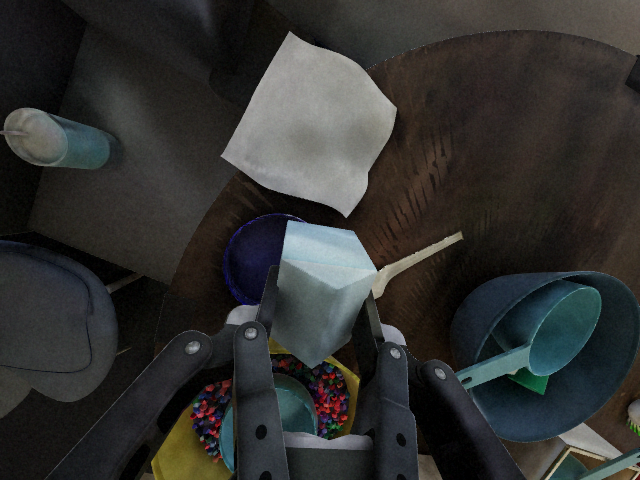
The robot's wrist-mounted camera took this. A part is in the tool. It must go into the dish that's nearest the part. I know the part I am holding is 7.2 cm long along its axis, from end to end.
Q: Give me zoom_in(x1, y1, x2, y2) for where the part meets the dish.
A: zoom_in(190, 120, 460, 390)
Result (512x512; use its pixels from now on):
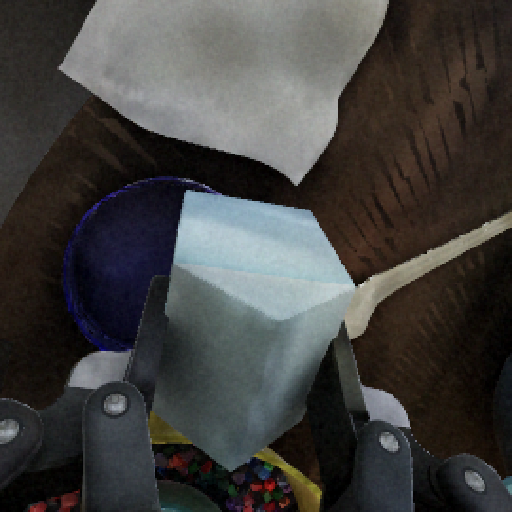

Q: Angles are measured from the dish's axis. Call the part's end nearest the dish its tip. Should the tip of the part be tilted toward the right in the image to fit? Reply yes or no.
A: no

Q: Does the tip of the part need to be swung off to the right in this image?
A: No.

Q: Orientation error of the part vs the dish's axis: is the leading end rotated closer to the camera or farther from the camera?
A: Closer

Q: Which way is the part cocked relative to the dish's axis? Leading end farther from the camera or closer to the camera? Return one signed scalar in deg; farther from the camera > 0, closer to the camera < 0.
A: -13.2

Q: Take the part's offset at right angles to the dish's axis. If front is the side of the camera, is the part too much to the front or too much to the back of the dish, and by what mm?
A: Too much to the front, 16.1 mm.
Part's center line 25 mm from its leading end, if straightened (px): (243,278)
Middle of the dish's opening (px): (165,278)
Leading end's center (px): (235,257)

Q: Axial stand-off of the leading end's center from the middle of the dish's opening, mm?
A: Unclear from this far: about 27 to 48 mm. A closer look would settle it.
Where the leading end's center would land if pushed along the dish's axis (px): (228,239)
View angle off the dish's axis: 19.1°
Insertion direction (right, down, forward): [-0.13, -0.21, 0.97]
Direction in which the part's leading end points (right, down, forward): [-0.10, -0.43, 0.90]
